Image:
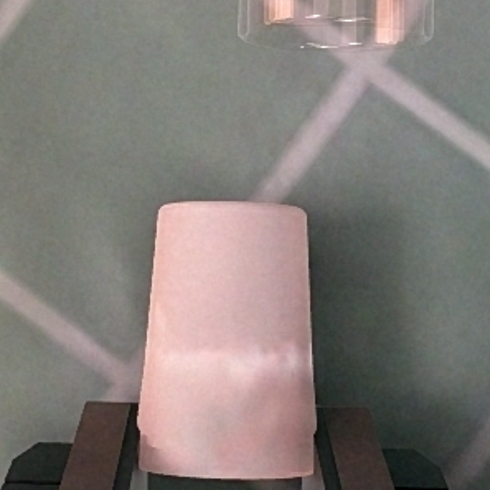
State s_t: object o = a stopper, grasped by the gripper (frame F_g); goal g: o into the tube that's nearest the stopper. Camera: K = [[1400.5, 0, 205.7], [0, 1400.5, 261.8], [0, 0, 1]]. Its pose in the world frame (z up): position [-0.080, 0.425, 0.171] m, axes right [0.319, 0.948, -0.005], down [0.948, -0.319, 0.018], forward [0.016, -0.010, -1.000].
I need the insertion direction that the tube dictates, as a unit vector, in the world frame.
[-0.94, 0.34, 0.00]
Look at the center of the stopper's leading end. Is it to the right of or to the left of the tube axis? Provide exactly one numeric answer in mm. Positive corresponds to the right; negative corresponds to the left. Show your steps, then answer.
Leading end at [232, 207], tube at [334, 38]
Gap along the axis ≈ 17.3 mm
Pushed straight in, it lands at [235, 45]
Its miss has a component of 98.7 px to the left
Scale that way ≈ 9.58 px/mm
Offset = 98.7 / 9.58 = 10.3 mm
So: -10.3
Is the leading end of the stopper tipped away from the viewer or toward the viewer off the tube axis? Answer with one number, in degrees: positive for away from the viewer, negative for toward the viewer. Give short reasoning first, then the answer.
Leading end at [232, 207]
20 mm back along its center line: [227, 394]
If it were straight, that would be at [228, 393]
The difference has a component of 1.5 px toward the viewer
At about 1.09 px/mm, that's 1.5 / 1.09 = 1.4 mm
Its tail end leans asin(1.4 / 20) = 4° that way, so its leading end points away from the viewer
So: 4
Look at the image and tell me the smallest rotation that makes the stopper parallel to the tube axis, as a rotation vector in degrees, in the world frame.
[1, 4, 0]
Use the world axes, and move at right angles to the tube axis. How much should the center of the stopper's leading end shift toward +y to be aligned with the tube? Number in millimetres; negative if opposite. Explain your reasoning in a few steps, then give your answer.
Move to the right ≈ 10.3 mm, along [0.34, 0.94, 0.05]
Move away from the viewer ≈ -6.6 mm, along [0.02, 0.05, -1.00]
y: 10.3 × 0.94 + -6.6 × 0.05 = 9.4 mm
So: 9.4
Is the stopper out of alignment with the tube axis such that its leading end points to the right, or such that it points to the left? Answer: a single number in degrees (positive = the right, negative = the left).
0
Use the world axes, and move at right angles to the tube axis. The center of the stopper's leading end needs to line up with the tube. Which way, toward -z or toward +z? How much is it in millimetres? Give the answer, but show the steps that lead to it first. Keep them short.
Move to the right ≈ 10.3 mm, along [0.34, 0.94, 0.05]
Move away from the viewer ≈ -6.6 mm, along [0.02, 0.05, -1.00]
z: 10.3 × 0.05 + -6.6 × -1.0 = 7.1 mm
So: +z, 7.1 mm
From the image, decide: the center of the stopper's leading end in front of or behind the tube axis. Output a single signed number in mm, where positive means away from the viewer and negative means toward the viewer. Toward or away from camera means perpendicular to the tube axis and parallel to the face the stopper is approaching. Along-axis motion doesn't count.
6.6
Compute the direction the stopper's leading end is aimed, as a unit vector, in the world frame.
[-0.94, 0.34, -0.07]
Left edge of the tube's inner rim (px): [245, 37]
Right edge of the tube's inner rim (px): [424, 39]
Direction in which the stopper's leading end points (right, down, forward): [0.03, -1.00, 0.05]
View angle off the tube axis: 82°
